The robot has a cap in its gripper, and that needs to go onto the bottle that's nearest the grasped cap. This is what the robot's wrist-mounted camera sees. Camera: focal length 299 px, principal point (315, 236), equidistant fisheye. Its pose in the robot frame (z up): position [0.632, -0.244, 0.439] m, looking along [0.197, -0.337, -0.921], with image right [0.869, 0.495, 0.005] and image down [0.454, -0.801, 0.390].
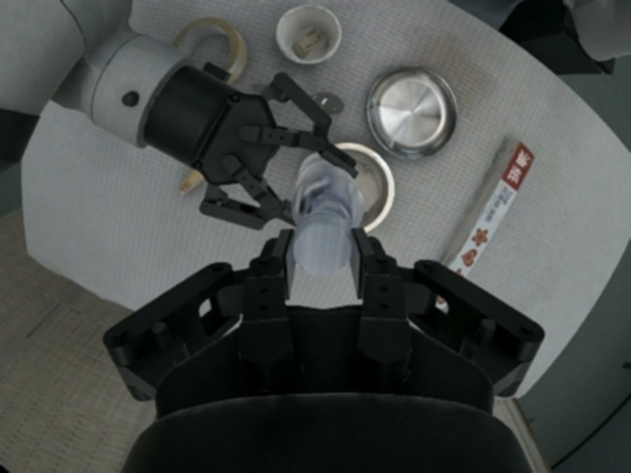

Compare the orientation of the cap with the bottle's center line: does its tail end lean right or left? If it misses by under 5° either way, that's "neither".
neither
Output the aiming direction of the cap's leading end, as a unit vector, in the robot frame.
[-0.02, 0.06, -1.00]
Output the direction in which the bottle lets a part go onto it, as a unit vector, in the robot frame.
[0.00, 0.00, -1.00]
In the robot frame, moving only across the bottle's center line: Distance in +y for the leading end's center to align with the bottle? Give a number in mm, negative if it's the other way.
0.4
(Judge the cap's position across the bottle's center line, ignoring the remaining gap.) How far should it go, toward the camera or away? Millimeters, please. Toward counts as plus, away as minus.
-3.6 mm
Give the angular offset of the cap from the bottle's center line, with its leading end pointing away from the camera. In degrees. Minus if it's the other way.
-3
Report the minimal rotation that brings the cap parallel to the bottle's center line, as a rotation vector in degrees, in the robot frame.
[-3, -1, 0]
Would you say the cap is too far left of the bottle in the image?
Yes
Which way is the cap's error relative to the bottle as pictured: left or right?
Left
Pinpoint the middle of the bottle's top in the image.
(330, 225)
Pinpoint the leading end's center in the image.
(322, 236)
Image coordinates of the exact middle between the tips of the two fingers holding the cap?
(322, 250)
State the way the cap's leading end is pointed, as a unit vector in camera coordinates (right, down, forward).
[0.01, -0.45, 0.89]
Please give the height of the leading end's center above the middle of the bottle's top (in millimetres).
25.6 mm
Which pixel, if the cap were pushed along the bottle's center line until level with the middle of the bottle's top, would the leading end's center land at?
(321, 221)
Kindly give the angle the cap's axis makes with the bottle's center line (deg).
4°
